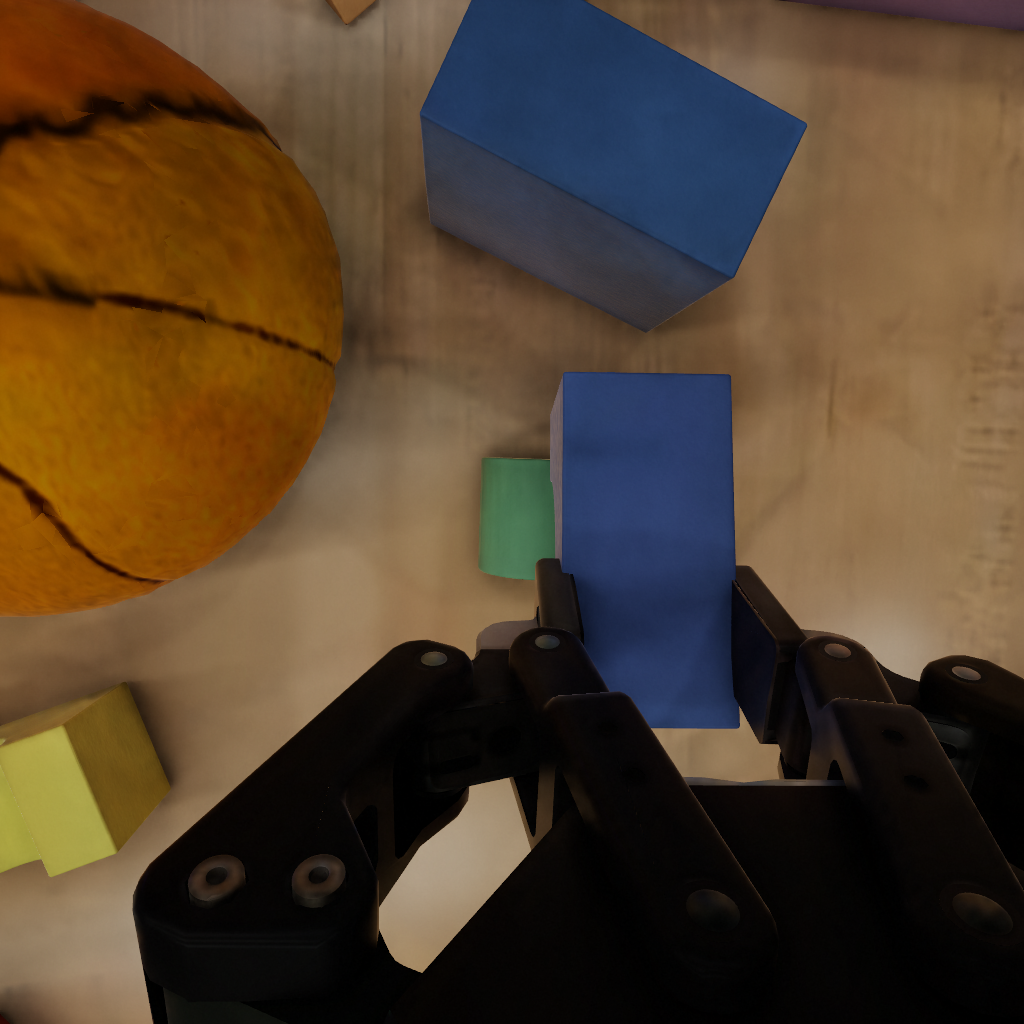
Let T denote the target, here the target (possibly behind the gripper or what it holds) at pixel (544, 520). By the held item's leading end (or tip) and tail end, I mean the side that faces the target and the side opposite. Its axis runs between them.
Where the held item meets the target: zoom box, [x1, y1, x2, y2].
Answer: [440, 420, 860, 840]
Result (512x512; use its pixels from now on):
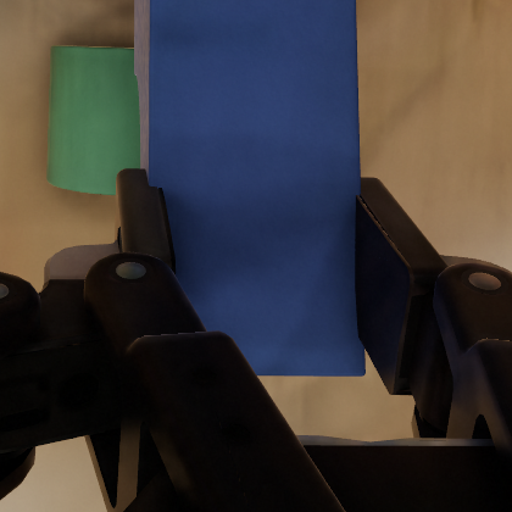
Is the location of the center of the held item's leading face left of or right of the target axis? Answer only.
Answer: right
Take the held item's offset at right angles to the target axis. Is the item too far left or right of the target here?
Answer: right
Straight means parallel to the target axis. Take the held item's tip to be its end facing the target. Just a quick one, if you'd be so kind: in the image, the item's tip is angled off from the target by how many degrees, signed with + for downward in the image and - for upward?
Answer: +11°
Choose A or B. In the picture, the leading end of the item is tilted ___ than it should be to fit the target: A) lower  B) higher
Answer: A
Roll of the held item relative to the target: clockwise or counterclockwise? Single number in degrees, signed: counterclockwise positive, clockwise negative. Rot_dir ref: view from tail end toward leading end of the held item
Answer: 0
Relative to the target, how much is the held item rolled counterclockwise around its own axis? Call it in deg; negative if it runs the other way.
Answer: 0
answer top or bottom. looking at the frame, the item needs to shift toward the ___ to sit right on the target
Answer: top
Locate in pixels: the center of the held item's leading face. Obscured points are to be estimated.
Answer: [218, 164]
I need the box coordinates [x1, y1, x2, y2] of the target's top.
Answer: [101, 48, 153, 195]
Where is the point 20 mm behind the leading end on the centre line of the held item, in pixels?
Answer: [236, 159]
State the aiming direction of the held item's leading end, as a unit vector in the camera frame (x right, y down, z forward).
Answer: [-0.03, 0.11, 0.99]
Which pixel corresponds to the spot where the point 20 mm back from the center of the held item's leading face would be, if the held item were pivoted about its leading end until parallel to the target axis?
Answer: [241, 178]
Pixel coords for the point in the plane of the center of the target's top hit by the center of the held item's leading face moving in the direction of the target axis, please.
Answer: [195, 150]
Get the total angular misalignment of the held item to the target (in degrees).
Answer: 11
